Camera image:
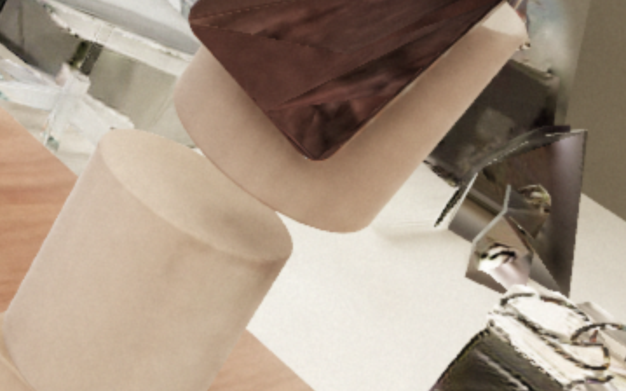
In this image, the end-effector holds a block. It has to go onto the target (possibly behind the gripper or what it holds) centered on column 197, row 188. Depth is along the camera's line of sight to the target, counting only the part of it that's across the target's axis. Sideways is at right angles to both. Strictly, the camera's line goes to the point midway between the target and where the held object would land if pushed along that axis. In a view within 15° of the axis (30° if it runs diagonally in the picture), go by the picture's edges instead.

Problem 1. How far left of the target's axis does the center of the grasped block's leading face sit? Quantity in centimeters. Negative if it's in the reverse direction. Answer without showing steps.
-0.5
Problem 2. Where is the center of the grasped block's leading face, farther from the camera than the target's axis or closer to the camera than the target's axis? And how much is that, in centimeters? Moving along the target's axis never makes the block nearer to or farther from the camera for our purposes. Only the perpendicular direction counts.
closer, 0.2 cm
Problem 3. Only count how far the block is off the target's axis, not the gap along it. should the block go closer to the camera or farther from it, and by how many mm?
farther from the camera, 2 mm
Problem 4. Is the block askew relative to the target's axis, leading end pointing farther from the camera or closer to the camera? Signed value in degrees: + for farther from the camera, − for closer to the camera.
9
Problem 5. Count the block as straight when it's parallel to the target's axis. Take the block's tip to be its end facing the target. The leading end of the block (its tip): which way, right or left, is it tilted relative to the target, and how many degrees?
Left, 5°
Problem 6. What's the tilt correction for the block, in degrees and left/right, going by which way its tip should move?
5° right
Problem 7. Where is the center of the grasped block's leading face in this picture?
[271, 149]
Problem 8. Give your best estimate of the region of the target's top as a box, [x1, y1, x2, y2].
[101, 125, 295, 259]
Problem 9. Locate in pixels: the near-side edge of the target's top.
[175, 221]
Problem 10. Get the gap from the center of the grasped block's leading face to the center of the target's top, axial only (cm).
1.0 cm
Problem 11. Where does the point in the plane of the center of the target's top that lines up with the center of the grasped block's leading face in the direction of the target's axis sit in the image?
[231, 215]
